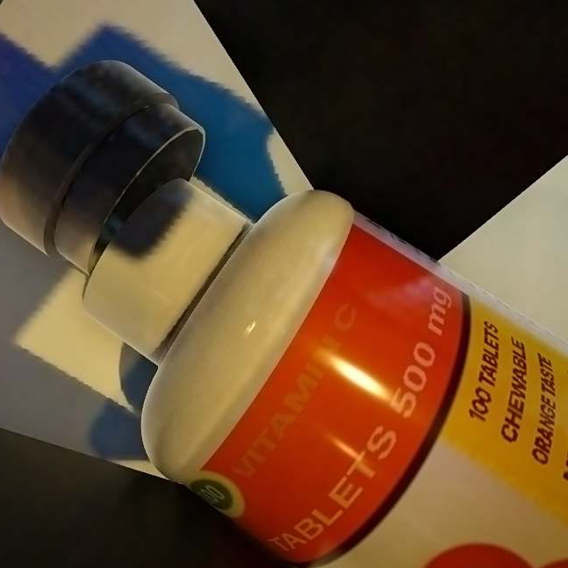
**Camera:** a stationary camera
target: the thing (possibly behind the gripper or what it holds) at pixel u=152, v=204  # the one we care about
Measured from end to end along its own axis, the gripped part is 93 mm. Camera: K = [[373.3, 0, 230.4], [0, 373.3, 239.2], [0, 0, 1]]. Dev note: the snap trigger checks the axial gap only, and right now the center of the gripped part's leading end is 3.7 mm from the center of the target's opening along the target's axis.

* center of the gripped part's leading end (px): (141, 248)
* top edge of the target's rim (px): (203, 136)
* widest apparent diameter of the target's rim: 177 px
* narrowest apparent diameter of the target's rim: 48 px
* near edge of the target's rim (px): (131, 182)
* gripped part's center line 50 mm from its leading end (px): (360, 397)
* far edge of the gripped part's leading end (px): (159, 256)
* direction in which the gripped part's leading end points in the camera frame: [-0.83, -0.55, 0.11]
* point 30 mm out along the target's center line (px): (273, 292)
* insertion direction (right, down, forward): [-0.81, -0.58, 0.04]
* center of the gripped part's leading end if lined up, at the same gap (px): (166, 215)
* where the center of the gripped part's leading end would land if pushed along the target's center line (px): (127, 237)
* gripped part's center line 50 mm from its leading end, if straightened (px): (349, 399)
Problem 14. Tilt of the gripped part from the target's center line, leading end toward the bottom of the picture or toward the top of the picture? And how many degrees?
down, 2°
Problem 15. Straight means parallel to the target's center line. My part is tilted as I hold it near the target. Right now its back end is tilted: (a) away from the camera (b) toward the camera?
b
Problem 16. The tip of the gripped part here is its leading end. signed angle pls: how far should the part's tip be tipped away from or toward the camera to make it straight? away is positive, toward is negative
-4°
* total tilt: 5°
